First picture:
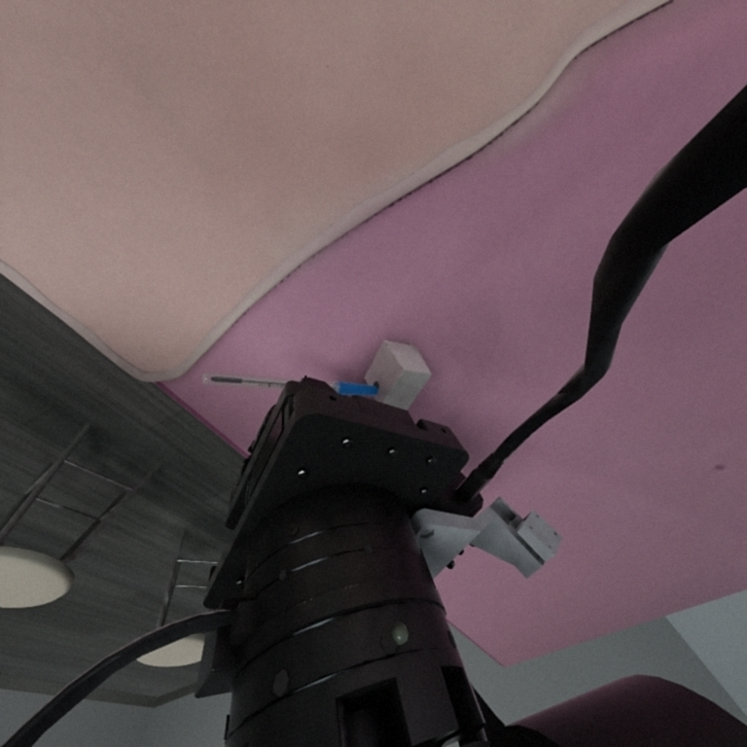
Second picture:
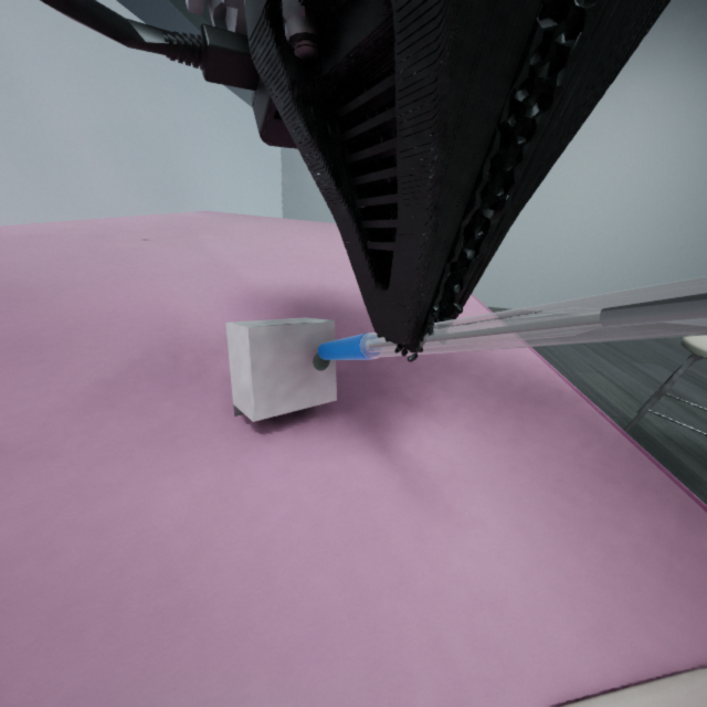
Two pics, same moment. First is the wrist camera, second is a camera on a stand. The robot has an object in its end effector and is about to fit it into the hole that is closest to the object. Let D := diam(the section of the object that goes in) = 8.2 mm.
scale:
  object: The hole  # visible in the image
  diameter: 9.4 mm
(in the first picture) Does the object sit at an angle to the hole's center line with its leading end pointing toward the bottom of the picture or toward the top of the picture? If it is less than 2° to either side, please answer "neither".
neither

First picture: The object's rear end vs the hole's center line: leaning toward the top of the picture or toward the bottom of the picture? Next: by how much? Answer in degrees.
0°

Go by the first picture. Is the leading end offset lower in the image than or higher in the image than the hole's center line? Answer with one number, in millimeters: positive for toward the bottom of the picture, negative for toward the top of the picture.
3.5

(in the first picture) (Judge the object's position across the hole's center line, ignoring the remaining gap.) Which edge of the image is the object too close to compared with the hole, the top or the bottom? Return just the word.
bottom

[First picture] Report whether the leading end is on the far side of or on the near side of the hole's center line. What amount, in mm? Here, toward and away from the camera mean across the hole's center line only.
3.2 mm to the near side

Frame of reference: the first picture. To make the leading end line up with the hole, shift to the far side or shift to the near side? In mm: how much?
3.2 mm to the far side

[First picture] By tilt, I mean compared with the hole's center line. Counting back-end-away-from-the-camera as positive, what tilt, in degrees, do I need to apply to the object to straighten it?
14 degrees

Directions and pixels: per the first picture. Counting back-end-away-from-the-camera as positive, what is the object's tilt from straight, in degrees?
-14 degrees

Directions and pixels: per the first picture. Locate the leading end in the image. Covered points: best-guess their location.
(375, 390)

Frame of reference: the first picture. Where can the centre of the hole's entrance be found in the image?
(375, 386)

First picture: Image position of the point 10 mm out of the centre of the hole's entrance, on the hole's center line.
(365, 385)

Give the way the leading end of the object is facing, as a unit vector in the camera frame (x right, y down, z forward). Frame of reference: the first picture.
[0.68, 0.10, 0.72]

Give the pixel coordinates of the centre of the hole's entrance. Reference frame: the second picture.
(321, 360)

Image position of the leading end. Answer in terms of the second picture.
(325, 351)

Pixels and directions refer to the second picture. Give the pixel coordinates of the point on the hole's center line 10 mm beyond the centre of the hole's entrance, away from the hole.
(333, 364)

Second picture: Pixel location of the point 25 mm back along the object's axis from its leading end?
(349, 348)

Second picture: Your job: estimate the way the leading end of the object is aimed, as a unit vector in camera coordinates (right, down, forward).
[-0.46, 0.04, 0.89]

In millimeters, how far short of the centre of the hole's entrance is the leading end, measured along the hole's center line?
2.4 mm

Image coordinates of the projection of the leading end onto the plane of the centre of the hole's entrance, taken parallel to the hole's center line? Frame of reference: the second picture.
(322, 350)

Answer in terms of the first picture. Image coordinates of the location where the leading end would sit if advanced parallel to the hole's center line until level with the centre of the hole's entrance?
(377, 391)

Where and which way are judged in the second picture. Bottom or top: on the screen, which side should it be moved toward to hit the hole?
bottom
